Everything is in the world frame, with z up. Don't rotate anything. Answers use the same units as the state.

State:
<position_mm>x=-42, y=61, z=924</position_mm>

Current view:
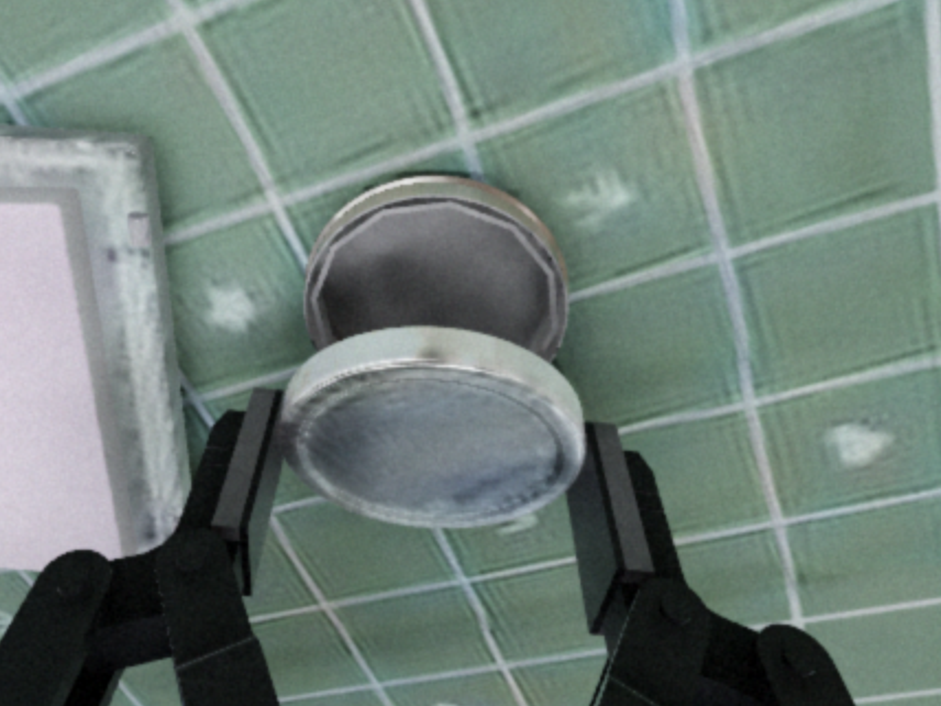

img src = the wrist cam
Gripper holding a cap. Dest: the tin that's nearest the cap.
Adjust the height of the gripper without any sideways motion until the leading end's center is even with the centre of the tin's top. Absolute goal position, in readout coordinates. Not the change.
x=-42, y=61, z=903
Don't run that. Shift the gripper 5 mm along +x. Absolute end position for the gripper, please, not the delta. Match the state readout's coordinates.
x=-37, y=61, z=924
